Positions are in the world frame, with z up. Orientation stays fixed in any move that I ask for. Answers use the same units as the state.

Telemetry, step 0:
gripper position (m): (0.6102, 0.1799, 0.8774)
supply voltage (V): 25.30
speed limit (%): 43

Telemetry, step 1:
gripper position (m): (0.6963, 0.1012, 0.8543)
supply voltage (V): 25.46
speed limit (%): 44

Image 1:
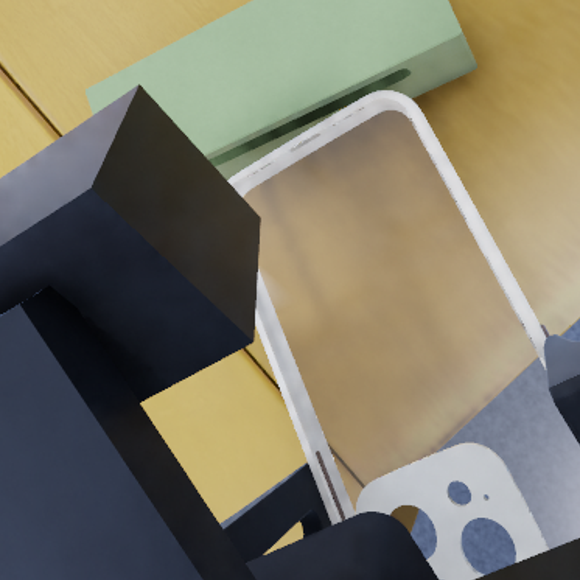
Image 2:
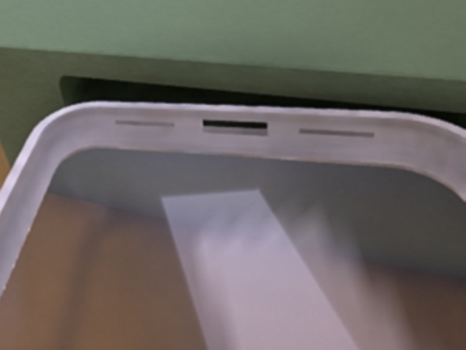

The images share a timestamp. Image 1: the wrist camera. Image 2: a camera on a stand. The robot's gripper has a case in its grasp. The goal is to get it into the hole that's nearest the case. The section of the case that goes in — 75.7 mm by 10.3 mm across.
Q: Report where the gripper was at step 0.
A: (0.6102, 0.1799, 0.8774)
